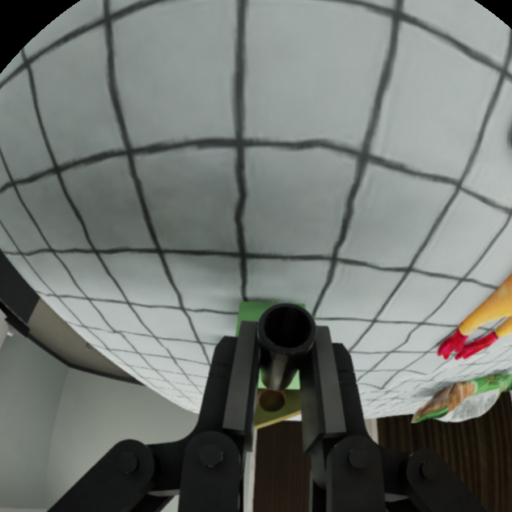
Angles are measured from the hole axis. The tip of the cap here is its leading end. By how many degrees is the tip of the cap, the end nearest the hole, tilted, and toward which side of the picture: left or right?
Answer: 4° to the left
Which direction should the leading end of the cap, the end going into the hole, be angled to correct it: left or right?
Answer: right
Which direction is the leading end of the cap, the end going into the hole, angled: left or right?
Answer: left
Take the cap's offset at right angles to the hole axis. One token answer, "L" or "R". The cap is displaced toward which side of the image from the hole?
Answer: R
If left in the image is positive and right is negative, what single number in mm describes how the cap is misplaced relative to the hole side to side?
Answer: -3.3 mm
